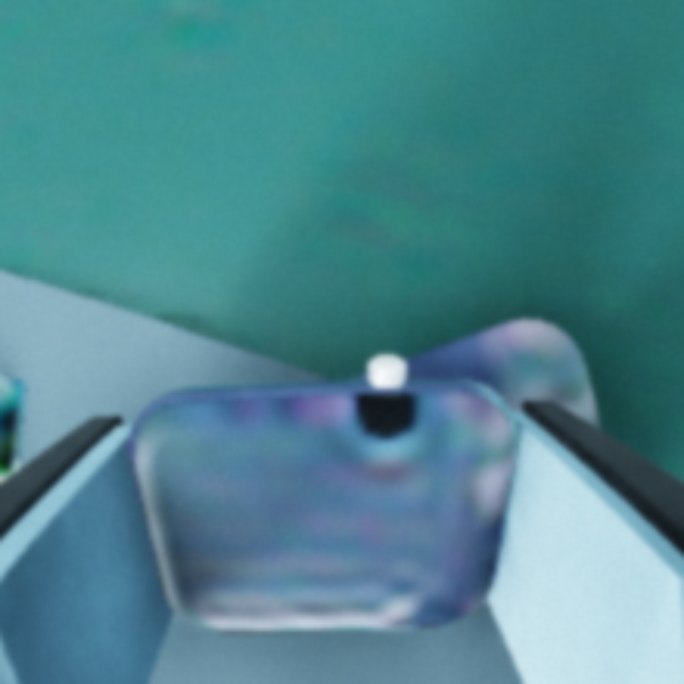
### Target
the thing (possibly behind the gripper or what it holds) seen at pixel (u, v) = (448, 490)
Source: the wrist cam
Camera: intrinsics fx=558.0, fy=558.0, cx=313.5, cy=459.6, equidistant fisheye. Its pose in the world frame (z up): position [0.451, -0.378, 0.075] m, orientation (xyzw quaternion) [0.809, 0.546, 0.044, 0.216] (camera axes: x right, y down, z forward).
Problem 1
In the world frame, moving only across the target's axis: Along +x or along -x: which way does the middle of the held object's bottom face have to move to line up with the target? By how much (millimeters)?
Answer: 8.2 mm +x
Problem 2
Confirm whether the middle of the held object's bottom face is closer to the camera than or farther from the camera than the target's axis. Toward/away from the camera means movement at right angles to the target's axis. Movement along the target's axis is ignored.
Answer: Closer
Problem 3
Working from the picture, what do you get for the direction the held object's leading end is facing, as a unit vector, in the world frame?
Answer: [-0.15, -0.11, -0.98]
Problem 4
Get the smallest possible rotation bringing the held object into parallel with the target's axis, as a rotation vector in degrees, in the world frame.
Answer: [6, -9, 0]
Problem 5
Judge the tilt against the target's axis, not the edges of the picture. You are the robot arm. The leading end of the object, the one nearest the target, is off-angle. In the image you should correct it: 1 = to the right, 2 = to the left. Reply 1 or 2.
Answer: 1
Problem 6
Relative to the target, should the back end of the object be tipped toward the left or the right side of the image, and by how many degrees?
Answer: Toward the left side, 9 degrees
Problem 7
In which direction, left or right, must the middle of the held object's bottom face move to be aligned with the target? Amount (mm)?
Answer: 16.0 mm right
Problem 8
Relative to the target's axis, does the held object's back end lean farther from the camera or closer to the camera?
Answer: Farther
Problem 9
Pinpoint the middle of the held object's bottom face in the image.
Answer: (325, 498)
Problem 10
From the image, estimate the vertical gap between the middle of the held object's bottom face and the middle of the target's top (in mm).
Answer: 8.7
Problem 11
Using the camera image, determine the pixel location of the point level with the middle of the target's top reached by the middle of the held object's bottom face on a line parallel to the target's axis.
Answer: (334, 469)
